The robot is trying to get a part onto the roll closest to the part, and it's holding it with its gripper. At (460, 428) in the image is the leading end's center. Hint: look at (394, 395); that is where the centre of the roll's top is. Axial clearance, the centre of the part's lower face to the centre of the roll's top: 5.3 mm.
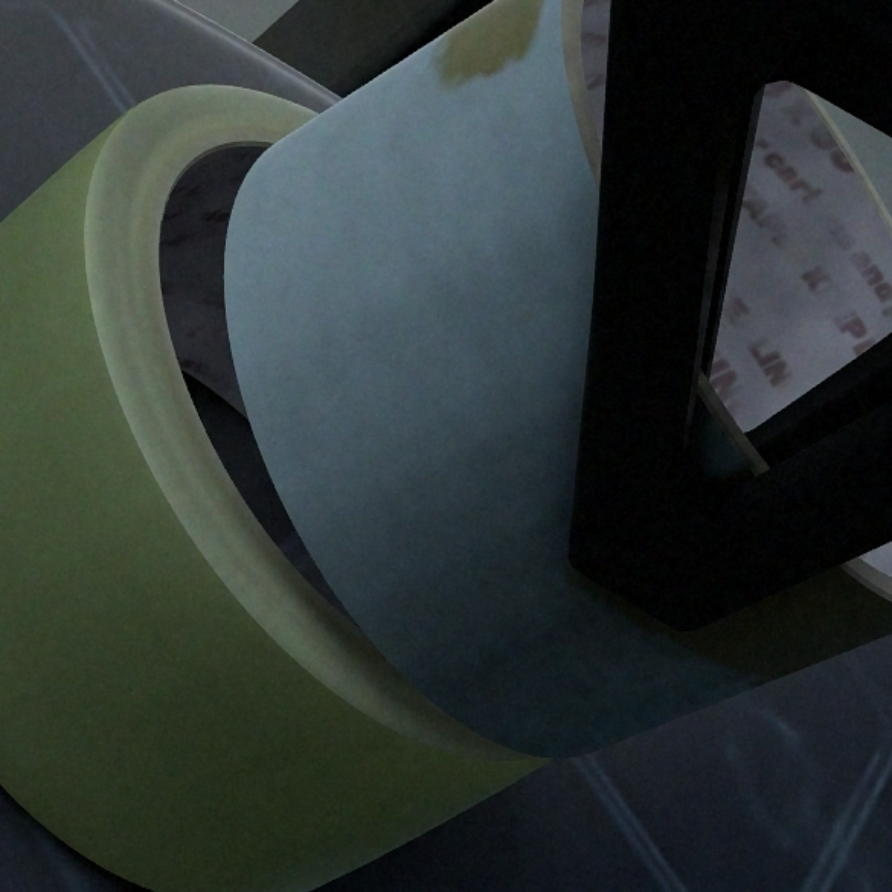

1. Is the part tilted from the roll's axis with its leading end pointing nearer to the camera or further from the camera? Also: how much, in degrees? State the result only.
1 deg nearer
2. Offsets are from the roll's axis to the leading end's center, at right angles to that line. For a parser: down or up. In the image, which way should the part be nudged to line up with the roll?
up
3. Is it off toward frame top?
No
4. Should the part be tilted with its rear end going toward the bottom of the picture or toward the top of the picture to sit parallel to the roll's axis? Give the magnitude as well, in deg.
6 deg up
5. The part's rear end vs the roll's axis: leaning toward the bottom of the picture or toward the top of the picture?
down
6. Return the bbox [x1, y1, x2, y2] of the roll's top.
[90, 79, 650, 757]
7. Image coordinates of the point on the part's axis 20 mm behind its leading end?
(588, 361)
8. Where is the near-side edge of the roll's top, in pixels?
(189, 532)
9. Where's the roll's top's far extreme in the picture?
(541, 297)
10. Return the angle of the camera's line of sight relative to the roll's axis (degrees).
58
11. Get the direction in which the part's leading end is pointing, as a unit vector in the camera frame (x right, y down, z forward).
[-0.75, 0.44, 0.50]
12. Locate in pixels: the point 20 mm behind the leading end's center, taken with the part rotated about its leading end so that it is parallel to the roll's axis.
(577, 347)
